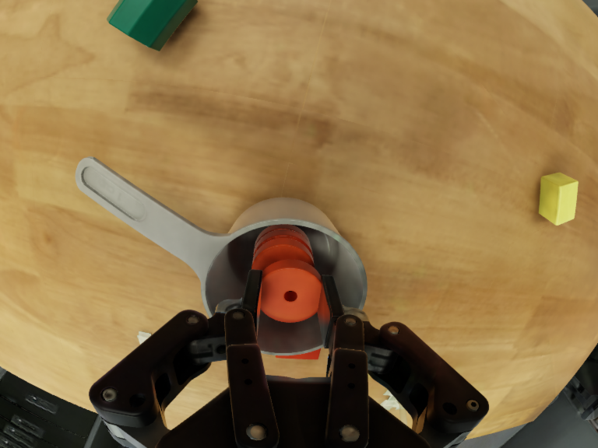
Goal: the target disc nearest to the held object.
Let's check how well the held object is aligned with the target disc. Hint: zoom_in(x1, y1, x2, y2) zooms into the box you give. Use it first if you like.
zoom_in(230, 190, 380, 340)
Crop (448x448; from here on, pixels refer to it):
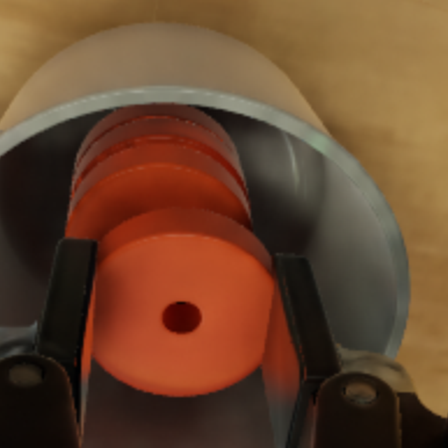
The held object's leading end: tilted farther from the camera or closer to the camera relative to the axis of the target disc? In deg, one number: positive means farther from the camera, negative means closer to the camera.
-1
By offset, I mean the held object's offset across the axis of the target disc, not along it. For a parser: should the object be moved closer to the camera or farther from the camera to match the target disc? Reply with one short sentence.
It should be moved closer to the camera.
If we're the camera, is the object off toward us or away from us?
away from us
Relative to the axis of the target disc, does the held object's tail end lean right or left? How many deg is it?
Left, 1°
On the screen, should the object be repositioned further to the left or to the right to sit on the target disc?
It should be repositioned further to the left.
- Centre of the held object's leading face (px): [180, 290]
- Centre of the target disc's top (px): [159, 250]
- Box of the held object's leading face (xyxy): [82, 205, 277, 365]
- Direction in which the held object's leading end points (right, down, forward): [-0.04, -0.38, 0.92]
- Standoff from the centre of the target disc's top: 7.5 mm
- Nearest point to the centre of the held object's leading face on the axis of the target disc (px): [160, 270]
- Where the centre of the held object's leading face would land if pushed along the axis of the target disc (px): [178, 269]
